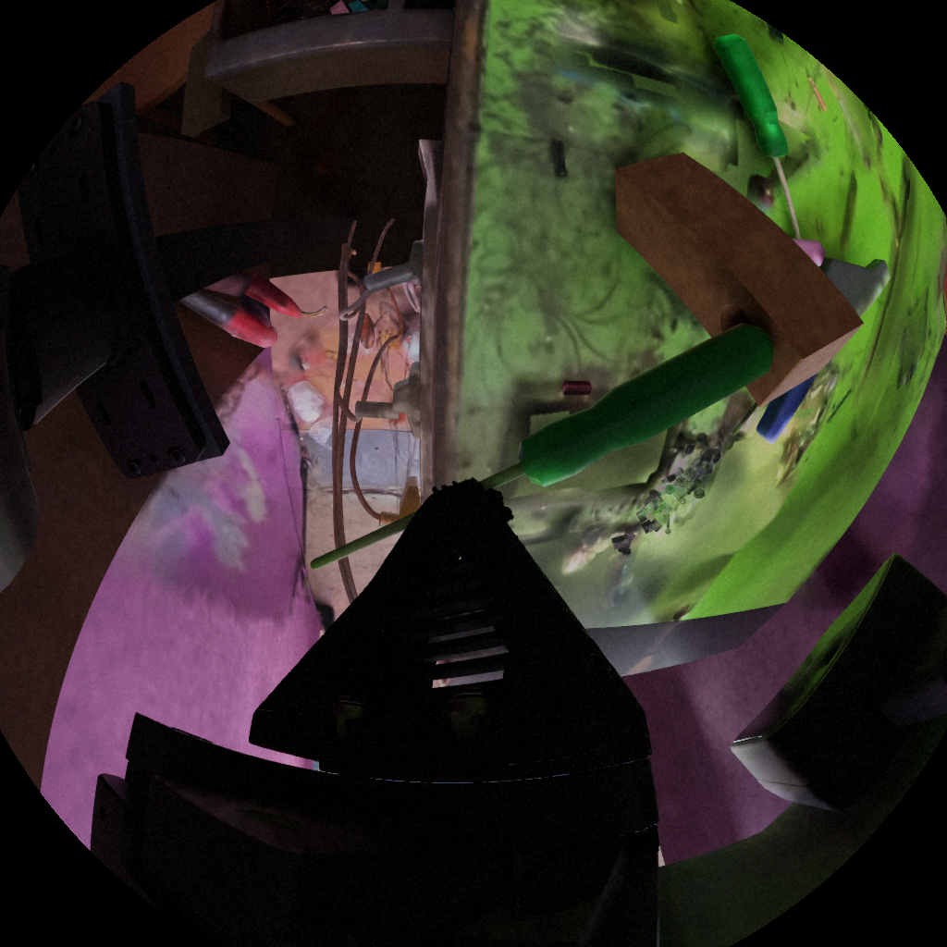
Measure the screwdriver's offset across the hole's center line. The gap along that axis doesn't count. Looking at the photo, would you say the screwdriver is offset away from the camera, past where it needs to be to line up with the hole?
No

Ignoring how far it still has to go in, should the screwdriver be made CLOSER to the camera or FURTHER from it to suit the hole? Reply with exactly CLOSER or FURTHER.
FURTHER

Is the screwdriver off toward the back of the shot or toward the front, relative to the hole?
Toward the front

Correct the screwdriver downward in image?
No

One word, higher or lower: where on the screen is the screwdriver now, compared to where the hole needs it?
lower

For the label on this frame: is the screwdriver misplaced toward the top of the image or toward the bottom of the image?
Bottom
